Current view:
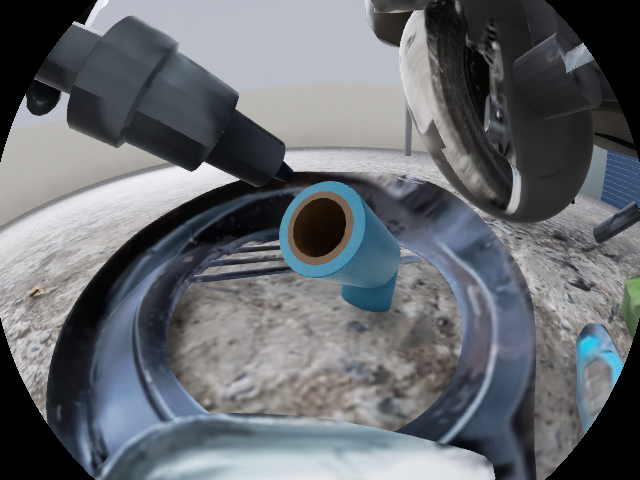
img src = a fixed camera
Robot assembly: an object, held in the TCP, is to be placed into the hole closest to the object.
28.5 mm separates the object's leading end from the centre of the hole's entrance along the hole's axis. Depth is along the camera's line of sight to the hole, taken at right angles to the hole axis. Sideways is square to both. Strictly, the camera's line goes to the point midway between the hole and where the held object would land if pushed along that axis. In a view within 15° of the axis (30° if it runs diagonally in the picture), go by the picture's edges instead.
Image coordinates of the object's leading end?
[288, 175]

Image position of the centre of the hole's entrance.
[317, 226]

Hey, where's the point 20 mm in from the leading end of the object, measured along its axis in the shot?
[225, 136]

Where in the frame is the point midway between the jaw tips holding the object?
[30, 104]

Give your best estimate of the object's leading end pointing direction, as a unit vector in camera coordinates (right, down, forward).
[0.56, 0.23, 0.79]

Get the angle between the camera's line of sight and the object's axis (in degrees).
52

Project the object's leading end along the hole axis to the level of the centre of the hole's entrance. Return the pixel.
[337, 213]

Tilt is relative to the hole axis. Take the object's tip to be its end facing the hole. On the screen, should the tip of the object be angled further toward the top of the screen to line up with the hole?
No

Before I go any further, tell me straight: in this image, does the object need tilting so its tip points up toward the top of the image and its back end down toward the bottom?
No

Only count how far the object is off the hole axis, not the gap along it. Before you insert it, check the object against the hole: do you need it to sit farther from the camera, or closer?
Farther

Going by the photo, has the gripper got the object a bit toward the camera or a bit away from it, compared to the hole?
A bit toward the camera, 4 mm.

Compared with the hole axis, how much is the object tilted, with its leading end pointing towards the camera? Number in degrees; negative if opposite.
3

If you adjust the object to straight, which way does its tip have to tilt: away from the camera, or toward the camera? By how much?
Away from the camera, 3 degrees
